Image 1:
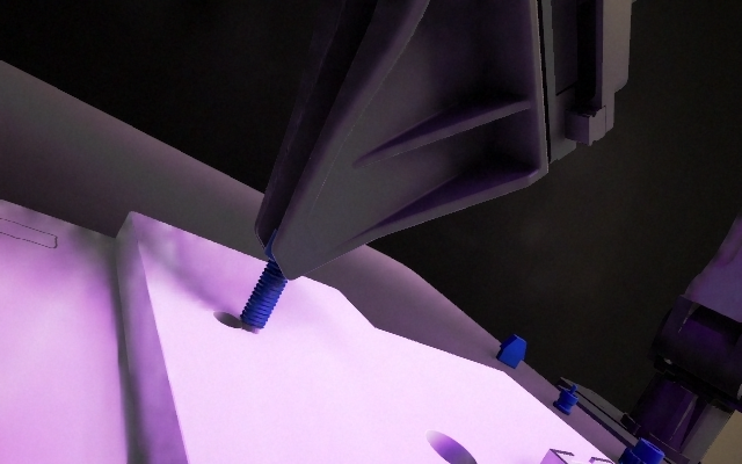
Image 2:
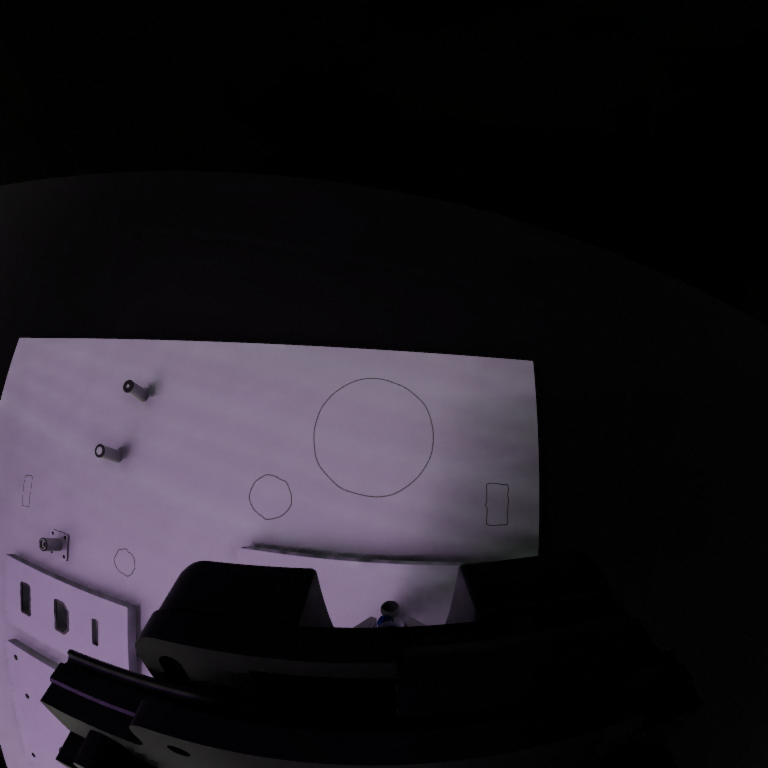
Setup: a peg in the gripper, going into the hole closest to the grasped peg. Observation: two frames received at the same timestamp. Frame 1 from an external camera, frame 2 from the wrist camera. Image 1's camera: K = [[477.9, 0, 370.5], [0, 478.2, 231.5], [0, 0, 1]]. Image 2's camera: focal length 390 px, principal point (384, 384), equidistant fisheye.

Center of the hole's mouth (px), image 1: (228, 319)
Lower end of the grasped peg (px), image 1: (251, 322)
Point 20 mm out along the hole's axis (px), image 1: (261, 259)
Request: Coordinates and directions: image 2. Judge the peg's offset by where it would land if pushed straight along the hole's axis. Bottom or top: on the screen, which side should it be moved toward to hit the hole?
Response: top
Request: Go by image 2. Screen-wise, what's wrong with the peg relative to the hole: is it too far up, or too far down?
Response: It's too far down on the screen.
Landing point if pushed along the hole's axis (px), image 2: (385, 621)
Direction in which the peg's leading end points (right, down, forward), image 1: [-0.46, 0.89, 0.04]
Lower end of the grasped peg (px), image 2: (385, 622)
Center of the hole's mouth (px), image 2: (390, 609)
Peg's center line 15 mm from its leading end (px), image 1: (275, 276)
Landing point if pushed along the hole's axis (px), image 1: (248, 327)
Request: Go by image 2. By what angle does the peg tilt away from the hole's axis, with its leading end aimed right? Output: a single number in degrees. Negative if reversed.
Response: -3.0
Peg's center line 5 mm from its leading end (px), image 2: (386, 625)
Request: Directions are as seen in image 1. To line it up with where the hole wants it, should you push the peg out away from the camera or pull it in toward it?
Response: Pull in
